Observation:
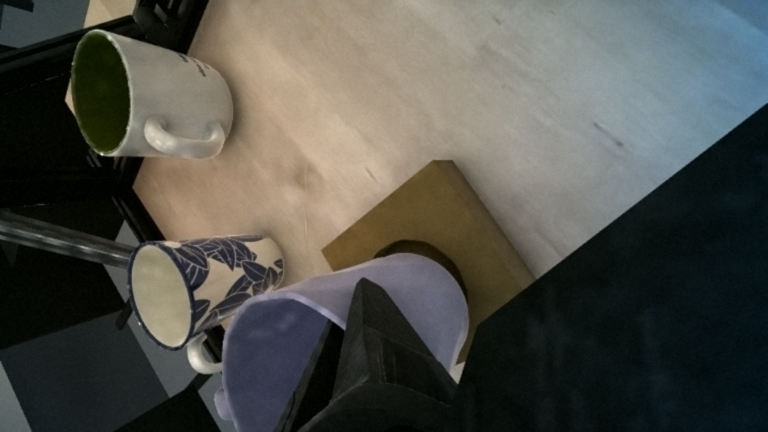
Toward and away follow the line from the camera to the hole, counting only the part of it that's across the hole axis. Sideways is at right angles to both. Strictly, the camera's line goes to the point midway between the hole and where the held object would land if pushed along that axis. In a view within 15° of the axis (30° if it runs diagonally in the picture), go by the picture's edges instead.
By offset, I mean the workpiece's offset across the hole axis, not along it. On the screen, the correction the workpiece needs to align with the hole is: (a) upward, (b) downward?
(a) upward
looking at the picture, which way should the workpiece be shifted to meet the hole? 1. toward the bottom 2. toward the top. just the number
2
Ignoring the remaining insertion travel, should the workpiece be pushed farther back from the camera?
Yes.
